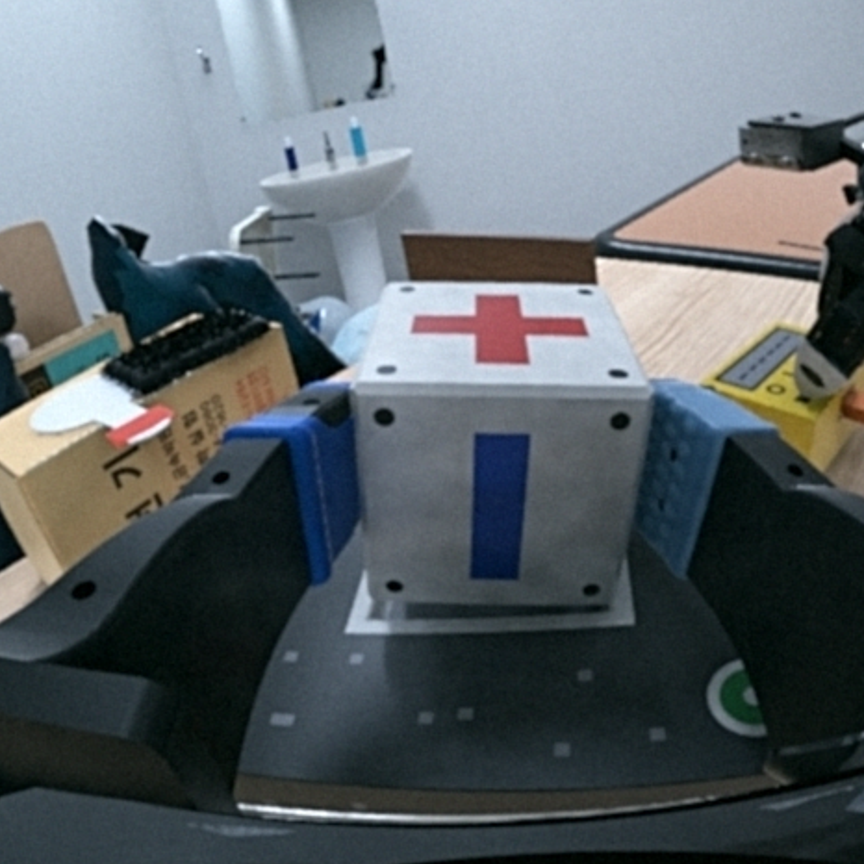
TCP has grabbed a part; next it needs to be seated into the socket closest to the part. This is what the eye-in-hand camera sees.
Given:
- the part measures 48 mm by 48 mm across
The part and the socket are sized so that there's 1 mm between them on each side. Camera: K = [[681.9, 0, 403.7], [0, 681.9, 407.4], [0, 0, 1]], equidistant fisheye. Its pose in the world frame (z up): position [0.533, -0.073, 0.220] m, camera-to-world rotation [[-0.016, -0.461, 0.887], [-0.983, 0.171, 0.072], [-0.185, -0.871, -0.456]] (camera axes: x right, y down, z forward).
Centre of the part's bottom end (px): (491, 529)
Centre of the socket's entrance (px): (495, 538)
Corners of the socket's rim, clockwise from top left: (406, 482), (597, 468), (612, 610), (367, 619)
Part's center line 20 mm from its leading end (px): (495, 453)
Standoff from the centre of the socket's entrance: 6.0 mm
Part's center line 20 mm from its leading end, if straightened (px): (479, 452)
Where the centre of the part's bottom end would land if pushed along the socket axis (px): (494, 549)
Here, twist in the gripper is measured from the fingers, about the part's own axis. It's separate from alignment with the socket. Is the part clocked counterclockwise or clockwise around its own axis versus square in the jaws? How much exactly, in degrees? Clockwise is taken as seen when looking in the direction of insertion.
3° clockwise
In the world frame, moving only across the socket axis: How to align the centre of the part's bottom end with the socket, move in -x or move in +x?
+x
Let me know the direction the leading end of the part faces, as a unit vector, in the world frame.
[0.05, 0.15, -0.99]
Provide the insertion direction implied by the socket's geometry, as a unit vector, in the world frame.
[0.00, 0.00, -1.00]
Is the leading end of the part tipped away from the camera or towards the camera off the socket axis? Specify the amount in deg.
2° away
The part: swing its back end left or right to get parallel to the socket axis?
Left
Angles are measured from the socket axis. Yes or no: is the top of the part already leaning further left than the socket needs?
no
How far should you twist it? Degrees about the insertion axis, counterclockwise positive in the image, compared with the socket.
-4
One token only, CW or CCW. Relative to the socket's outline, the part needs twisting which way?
CW
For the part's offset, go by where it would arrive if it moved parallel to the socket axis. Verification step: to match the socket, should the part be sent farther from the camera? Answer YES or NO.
YES
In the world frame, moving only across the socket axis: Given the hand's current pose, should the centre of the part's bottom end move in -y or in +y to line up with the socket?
-y
